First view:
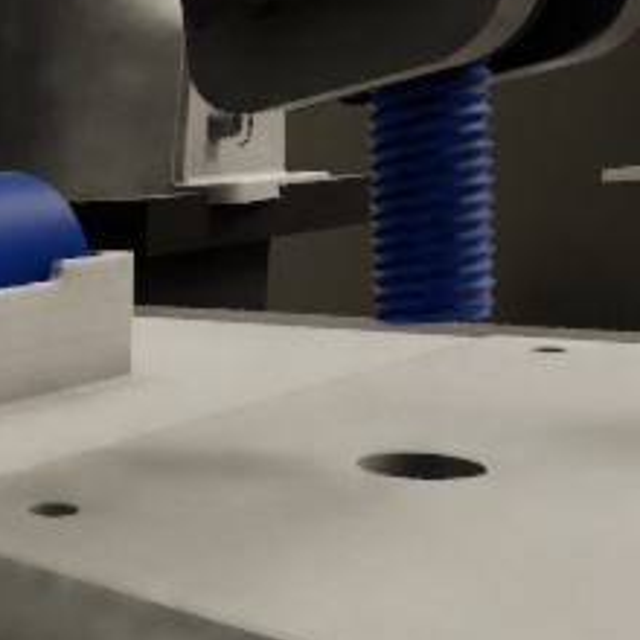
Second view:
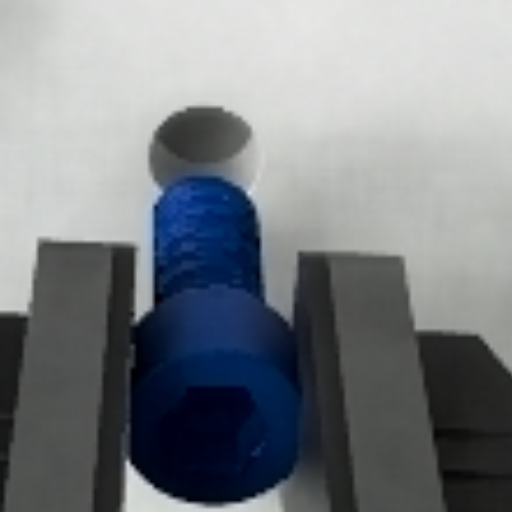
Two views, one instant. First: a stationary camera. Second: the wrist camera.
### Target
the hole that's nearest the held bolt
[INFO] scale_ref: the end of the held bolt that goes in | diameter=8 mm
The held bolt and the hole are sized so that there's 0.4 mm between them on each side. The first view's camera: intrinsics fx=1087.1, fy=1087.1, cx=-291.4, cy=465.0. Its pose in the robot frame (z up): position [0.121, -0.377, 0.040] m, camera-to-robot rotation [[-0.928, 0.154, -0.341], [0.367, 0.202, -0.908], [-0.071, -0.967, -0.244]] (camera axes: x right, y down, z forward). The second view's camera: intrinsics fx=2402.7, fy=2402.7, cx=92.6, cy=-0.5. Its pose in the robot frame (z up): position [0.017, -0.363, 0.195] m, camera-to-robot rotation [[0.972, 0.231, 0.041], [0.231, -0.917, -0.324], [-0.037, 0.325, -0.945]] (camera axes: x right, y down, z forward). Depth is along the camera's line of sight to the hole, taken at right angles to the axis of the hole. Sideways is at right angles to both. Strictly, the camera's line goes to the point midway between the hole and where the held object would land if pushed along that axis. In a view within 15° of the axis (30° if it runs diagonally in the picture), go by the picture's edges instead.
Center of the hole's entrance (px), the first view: (418, 464)
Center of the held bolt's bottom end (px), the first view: (432, 318)
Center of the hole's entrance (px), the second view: (205, 158)
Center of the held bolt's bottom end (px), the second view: (205, 218)
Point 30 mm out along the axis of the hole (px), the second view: (207, 325)
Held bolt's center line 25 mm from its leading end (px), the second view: (213, 403)
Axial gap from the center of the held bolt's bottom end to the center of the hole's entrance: 12 mm
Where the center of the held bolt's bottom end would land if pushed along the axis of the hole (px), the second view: (204, 158)
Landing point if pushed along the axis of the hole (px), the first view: (419, 464)
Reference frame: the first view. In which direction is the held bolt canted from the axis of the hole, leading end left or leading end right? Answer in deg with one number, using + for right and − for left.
+5
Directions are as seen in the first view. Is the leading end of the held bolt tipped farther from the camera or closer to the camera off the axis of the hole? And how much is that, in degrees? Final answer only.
Closer, 1°
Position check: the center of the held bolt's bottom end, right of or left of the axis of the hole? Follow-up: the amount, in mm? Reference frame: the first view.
0 mm
